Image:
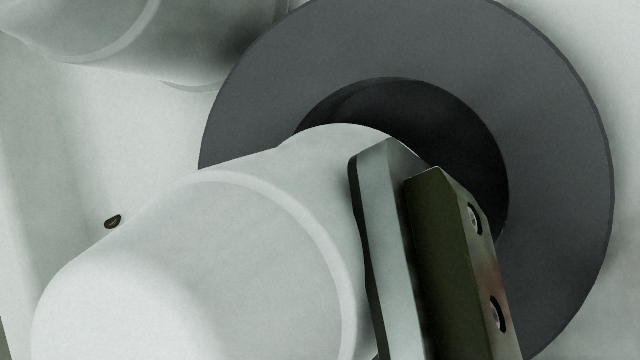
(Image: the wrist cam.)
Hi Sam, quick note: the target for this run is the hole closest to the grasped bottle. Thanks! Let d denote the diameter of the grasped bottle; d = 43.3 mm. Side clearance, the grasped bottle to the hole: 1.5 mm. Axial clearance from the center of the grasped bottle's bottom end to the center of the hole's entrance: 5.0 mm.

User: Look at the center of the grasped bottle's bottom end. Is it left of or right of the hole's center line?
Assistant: Left
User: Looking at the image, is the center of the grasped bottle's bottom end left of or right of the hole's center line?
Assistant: Left
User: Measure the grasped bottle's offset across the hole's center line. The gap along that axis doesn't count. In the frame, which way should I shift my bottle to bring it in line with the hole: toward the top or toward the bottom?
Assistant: top
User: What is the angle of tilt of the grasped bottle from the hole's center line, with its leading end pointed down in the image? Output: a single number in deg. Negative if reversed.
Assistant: -5
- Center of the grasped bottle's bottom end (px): (346, 233)
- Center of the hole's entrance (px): (388, 194)
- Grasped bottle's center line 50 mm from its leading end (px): (206, 318)
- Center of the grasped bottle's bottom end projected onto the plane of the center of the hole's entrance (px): (352, 229)
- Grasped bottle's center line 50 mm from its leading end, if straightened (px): (252, 294)
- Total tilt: 9°
